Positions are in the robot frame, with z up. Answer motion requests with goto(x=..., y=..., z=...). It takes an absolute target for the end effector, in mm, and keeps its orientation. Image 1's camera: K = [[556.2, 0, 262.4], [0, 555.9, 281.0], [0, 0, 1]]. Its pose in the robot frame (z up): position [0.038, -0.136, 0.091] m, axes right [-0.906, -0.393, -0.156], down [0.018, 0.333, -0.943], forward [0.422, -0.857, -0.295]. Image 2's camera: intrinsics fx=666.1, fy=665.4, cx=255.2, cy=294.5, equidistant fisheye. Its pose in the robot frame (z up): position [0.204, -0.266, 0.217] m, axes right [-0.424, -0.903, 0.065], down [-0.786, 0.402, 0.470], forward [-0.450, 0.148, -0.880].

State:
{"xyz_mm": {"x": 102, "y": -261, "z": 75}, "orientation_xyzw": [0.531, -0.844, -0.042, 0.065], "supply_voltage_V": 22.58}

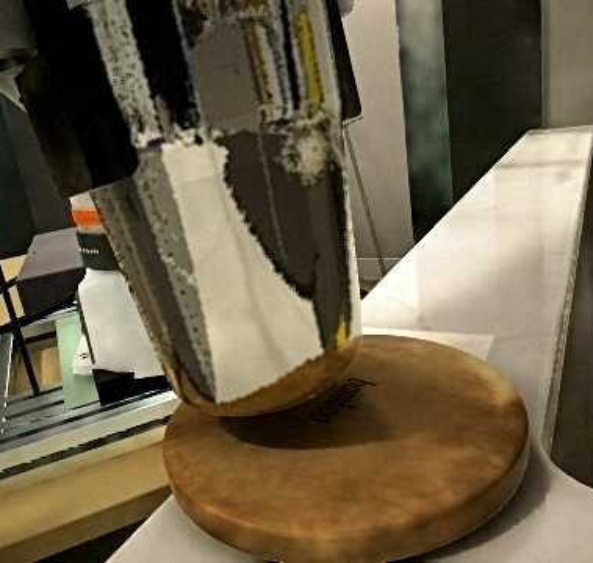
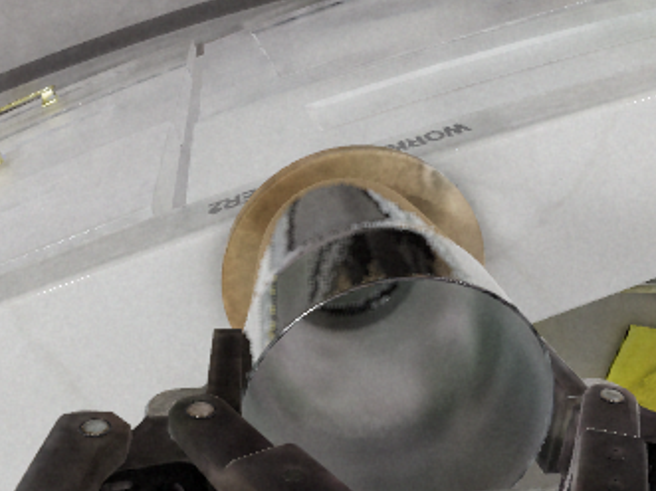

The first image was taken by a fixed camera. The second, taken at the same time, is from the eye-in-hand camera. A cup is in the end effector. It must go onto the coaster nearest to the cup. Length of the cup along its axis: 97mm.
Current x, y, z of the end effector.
{"x": 102, "y": -261, "z": 75}
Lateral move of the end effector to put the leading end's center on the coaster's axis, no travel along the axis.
goto(x=84, y=-262, z=75)
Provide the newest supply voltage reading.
22.58 V
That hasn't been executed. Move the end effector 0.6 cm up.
goto(x=102, y=-261, z=81)
